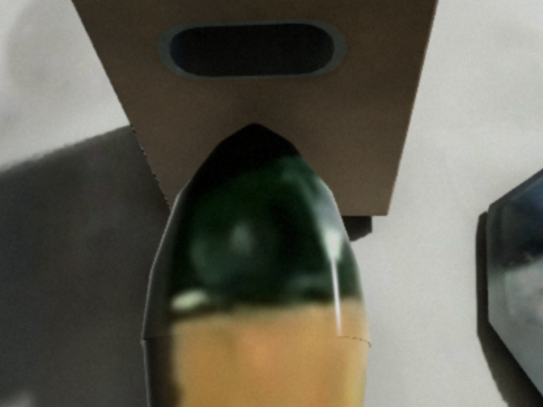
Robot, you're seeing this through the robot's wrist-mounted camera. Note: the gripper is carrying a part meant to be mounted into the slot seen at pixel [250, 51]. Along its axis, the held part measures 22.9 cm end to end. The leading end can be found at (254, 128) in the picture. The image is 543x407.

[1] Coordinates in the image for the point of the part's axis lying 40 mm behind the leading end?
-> (254, 337)

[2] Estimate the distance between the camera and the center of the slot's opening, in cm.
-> 10.4 cm

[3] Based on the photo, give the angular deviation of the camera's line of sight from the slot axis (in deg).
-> 50 deg

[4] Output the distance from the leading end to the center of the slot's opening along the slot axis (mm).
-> 4.2 mm

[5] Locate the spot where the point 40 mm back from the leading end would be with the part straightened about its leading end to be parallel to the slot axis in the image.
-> (248, 336)

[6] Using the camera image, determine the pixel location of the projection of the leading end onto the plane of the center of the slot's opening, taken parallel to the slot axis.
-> (255, 111)

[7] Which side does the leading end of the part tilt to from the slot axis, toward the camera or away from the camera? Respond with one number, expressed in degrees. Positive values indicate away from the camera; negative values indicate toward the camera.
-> -1

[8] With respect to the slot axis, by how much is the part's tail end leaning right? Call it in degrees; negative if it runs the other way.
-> 1

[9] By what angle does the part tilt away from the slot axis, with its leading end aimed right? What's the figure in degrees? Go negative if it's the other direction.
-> -1

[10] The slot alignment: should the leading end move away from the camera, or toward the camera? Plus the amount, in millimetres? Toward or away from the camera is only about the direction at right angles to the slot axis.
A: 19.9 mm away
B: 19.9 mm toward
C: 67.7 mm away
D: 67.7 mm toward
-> B

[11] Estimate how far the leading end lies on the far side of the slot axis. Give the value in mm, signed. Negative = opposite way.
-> 19.9

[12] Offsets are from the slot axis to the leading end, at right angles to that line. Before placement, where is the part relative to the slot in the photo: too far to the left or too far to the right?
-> It's too far to the right.

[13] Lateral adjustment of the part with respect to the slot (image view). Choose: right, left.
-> Left
